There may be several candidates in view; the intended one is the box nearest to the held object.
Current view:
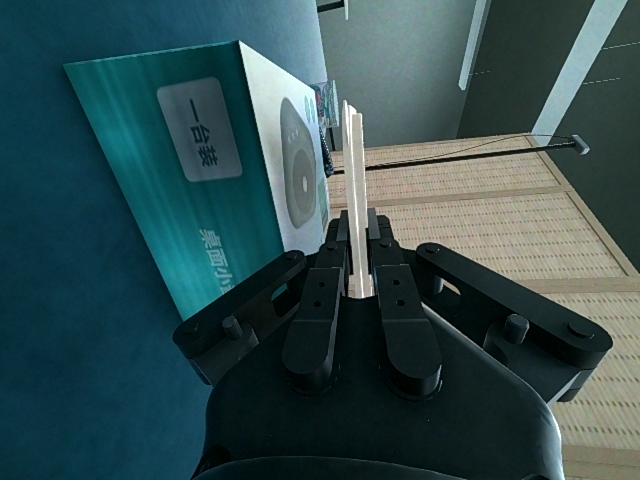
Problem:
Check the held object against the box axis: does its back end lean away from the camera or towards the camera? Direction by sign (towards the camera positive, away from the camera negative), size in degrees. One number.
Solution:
0

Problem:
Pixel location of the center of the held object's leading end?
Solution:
(355, 194)

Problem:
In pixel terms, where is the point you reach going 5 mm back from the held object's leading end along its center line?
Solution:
(361, 194)

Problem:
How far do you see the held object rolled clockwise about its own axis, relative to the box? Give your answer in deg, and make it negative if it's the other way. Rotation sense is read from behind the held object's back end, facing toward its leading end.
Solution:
0

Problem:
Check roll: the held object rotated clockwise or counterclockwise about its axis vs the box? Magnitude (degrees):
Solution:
0°

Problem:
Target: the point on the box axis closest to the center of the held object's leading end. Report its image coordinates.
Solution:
(354, 190)

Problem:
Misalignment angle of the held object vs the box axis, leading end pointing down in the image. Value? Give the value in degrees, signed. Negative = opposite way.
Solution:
0

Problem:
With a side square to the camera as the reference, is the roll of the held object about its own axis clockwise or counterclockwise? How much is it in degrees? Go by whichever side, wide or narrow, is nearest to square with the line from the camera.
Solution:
Counterclockwise, 16°

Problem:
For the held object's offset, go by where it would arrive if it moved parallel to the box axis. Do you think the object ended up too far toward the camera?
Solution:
No

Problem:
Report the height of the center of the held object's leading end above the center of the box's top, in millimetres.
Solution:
34.7 mm

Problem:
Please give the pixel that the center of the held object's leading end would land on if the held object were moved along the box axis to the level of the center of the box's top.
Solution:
(314, 198)

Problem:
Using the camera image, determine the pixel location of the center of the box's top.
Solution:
(311, 194)
